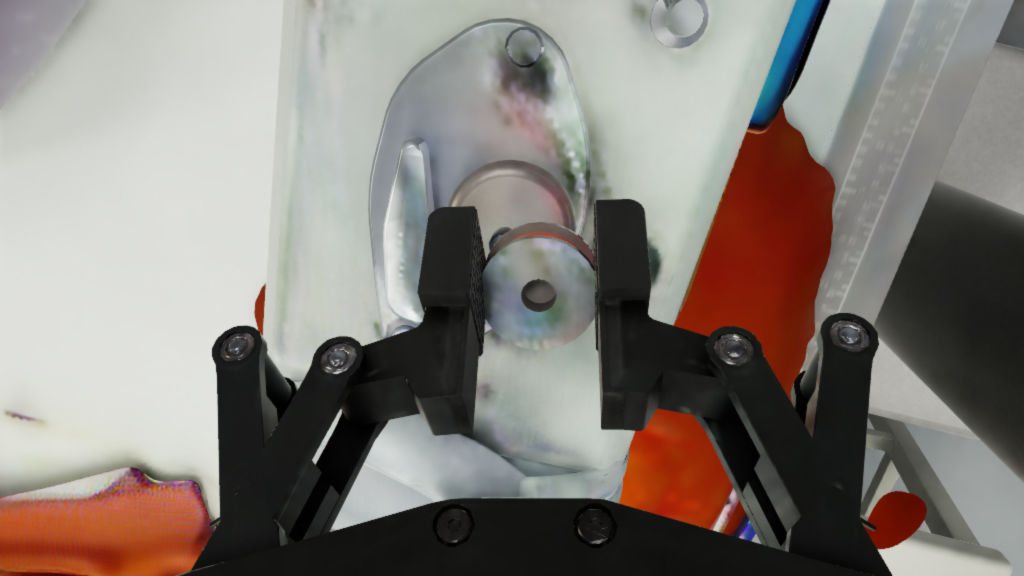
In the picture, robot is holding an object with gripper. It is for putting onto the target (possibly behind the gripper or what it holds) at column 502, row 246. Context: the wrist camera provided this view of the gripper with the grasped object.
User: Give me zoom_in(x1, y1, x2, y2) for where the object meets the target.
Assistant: zoom_in(460, 170, 620, 330)
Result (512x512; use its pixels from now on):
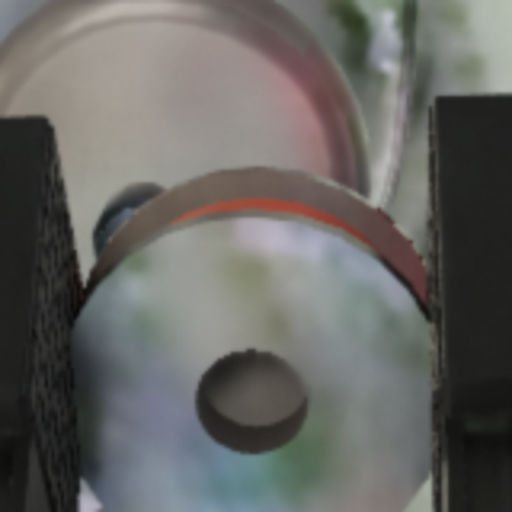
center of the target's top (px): (135, 245)
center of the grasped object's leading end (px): (260, 344)
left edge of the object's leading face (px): (78, 301)
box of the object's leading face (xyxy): [79, 166, 445, 510]
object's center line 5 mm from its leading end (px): (255, 378)
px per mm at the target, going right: 16.5
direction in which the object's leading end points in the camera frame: [0.08, -0.39, 0.92]
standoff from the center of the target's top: 8 mm
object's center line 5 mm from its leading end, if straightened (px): (255, 373)
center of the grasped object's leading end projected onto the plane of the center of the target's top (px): (266, 300)
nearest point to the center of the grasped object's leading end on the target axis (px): (121, 286)
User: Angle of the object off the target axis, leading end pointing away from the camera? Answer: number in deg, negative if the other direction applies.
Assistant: -3
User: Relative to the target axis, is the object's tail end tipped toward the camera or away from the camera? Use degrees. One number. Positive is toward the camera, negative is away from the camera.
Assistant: -3
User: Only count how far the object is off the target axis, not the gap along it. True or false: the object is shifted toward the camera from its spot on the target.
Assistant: False
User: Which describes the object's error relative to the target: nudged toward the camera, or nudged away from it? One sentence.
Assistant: It's nudged away from the camera.
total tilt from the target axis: 3°
